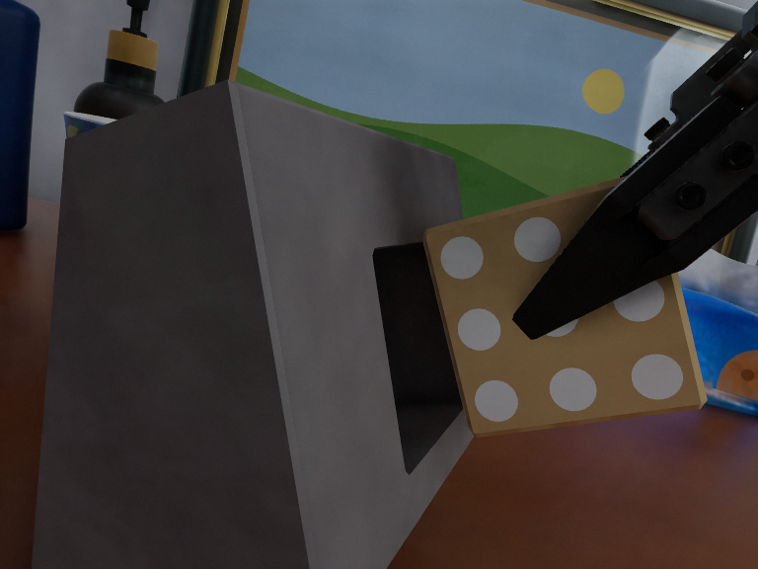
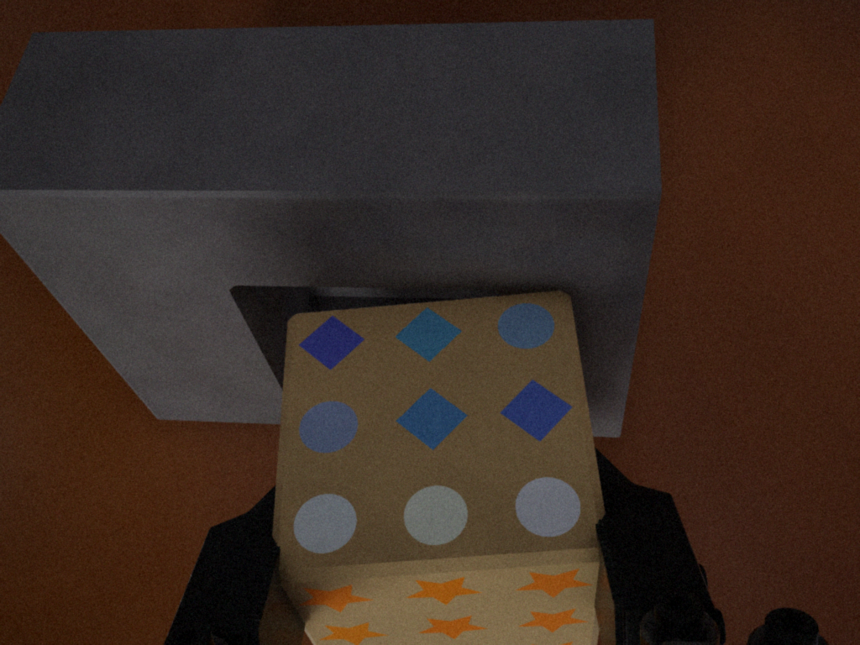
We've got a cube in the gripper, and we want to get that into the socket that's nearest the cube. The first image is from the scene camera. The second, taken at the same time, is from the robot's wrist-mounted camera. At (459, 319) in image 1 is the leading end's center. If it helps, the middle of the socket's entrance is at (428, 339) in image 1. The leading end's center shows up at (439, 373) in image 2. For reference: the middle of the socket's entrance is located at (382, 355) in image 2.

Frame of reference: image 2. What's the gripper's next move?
Swing the cube's back end 7 degrees left and 7 degrees away from the camera, pivoting on its leading end. Move the cube 12.6 mm left and 5.0 mm away from the camera. Then push it straight in.
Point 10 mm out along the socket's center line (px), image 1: (463, 337)
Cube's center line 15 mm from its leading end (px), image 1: (510, 309)
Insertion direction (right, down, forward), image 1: [-0.89, 0.11, 0.43]
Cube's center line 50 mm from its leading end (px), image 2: (450, 609)
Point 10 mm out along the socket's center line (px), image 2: (376, 396)
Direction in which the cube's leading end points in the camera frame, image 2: [-0.03, -0.80, 0.60]
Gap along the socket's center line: 5.5 mm
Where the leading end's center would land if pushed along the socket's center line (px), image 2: (441, 351)
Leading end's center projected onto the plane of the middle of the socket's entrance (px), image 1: (442, 320)
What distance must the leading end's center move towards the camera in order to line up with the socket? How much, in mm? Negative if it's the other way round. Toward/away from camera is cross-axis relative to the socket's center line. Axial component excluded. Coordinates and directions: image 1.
12.6
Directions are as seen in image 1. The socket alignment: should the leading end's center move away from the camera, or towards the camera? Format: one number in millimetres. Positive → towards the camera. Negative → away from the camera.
12.6
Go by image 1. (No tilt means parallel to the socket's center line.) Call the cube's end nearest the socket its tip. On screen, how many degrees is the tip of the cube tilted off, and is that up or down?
7°, down
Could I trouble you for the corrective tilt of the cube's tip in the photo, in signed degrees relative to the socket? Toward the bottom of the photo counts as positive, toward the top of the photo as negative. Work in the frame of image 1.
-7°
